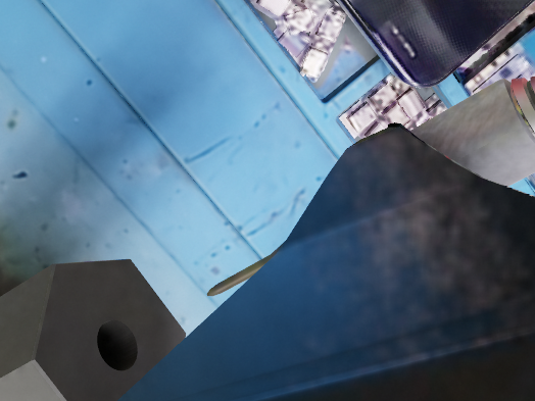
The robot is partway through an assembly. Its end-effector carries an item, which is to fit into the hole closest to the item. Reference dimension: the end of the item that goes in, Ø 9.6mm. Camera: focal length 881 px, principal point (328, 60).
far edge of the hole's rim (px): (134, 336)
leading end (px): (207, 294)
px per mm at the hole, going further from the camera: 3.8
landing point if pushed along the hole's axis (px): (132, 335)
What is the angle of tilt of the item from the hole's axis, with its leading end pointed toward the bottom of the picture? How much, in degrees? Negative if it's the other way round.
0
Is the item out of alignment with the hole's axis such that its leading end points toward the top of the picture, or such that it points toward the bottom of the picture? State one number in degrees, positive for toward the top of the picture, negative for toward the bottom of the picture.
0
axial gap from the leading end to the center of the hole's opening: 21.4 mm
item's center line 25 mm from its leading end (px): (310, 238)
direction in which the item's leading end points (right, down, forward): [-0.80, 0.50, 0.33]
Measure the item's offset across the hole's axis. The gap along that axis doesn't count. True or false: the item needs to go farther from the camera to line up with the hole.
False
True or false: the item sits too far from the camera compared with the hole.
True
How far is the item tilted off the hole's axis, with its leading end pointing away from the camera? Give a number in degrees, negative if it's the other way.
-5
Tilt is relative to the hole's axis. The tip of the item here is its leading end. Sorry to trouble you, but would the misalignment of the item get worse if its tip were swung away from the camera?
No
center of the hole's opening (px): (117, 344)
